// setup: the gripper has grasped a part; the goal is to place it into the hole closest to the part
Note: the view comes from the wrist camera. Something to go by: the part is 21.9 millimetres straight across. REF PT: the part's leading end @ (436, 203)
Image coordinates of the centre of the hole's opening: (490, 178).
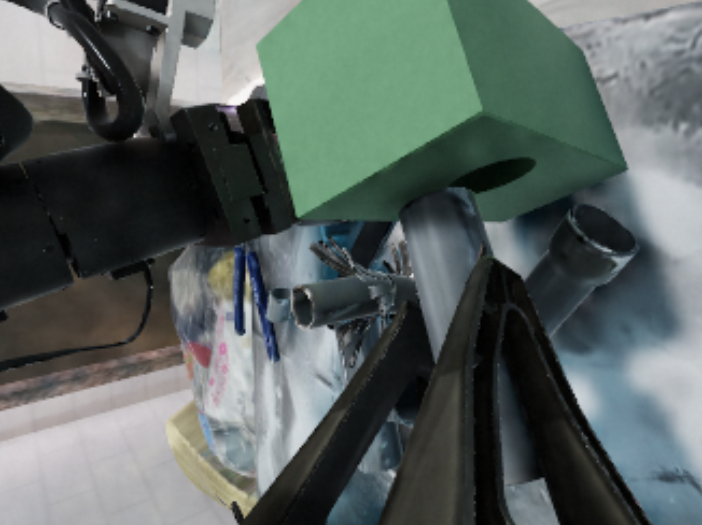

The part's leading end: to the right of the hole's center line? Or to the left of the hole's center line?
Left
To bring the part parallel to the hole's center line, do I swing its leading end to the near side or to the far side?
Near side
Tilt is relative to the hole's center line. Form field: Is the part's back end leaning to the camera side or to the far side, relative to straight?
The back end leans 8.4° to the camera side.
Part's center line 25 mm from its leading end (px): (460, 288)
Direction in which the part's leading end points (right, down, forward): [-0.25, -0.91, 0.33]
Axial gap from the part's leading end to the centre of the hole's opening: 2.7 mm
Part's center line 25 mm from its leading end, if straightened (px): (462, 290)
